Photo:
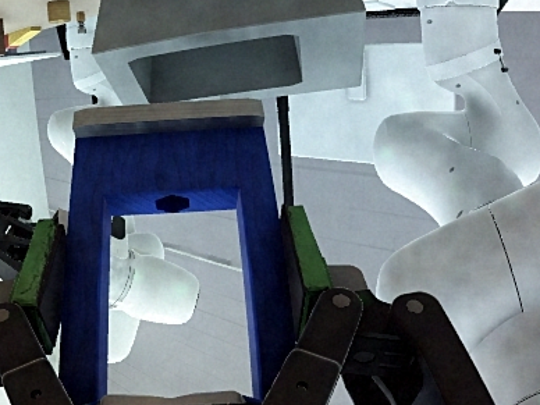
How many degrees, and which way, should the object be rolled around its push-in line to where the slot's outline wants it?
12.7° counterclockwise.
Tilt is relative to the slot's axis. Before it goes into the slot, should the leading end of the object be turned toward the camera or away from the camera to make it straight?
toward
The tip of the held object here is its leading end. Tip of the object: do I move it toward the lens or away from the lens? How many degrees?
Toward the lens, 3.2°
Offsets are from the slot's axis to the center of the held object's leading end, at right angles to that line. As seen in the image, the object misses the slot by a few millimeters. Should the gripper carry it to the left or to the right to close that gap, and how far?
To the right, 20 mm
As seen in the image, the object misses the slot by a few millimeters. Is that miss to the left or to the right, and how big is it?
To the left, 20 mm
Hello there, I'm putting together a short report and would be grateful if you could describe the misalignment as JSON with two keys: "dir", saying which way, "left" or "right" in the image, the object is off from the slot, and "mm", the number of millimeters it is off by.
{"dir": "left", "mm": 20}
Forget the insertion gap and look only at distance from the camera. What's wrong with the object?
Too close to the camera.
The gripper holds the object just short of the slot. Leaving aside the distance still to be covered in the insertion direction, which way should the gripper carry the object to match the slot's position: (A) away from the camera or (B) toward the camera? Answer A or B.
A
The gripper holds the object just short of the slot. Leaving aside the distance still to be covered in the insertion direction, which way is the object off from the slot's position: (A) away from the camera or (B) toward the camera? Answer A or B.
B
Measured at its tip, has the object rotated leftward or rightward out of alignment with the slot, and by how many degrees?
Leftward, 3.8°
